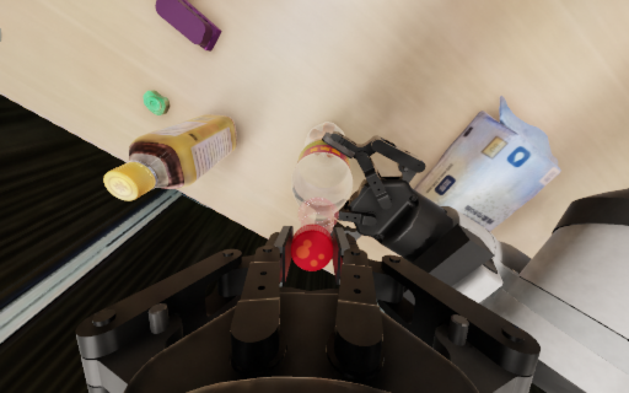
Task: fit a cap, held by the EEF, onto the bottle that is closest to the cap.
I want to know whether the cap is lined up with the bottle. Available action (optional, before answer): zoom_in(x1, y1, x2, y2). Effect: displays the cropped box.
zoom_in(240, 150, 370, 280)
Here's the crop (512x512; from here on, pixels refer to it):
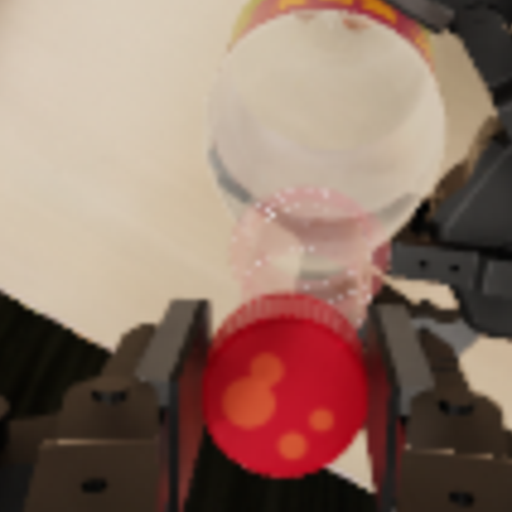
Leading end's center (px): x=286, y=367
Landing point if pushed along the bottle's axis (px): x=289, y=337
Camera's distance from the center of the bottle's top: 16.7 cm
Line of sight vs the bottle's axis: 37 degrees
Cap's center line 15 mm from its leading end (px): x=285, y=398
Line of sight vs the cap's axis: 20 degrees
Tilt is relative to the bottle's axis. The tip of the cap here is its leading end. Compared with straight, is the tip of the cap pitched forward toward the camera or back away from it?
The tip is pitched back away from the camera.
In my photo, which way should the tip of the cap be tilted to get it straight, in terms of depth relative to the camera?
Toward the camera
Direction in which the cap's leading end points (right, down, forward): [-0.01, -0.14, 0.99]
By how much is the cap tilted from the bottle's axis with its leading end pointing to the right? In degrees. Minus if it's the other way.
-2
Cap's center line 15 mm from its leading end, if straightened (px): x=280, y=426
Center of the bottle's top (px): x=304, y=301
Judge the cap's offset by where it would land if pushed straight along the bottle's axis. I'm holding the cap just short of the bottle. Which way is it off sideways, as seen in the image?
Left.
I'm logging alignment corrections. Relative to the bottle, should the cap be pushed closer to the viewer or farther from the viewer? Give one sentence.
It should be pushed closer to the viewer.
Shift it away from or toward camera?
Toward
